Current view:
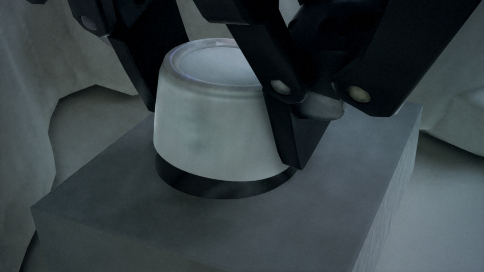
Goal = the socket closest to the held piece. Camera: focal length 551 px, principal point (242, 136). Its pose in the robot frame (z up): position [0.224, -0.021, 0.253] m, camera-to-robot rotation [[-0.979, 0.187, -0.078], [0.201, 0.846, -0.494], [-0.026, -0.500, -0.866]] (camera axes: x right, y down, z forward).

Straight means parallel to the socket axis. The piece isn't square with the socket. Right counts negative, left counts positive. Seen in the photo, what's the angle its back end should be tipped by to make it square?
8°
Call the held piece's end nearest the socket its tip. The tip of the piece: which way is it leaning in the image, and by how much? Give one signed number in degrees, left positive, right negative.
8°
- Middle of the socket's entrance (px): (228, 155)
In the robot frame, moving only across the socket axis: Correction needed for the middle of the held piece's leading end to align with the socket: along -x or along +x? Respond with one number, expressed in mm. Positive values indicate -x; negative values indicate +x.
0.3
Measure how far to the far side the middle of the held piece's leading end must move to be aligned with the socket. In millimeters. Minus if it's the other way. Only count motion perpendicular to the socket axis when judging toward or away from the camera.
-0.7
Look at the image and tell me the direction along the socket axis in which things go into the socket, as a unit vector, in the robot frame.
[0.09, 0.49, -0.87]
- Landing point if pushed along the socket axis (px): (226, 154)
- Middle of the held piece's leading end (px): (226, 142)
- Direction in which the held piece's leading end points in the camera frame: [-0.11, 0.87, 0.48]
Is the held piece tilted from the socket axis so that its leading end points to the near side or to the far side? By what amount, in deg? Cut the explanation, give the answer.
1° to the near side
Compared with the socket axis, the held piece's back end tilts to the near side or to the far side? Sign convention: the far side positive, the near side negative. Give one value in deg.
1
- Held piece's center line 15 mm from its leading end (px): (230, 99)
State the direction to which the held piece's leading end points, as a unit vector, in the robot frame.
[0.23, 0.48, -0.85]
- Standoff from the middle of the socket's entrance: 4.4 mm
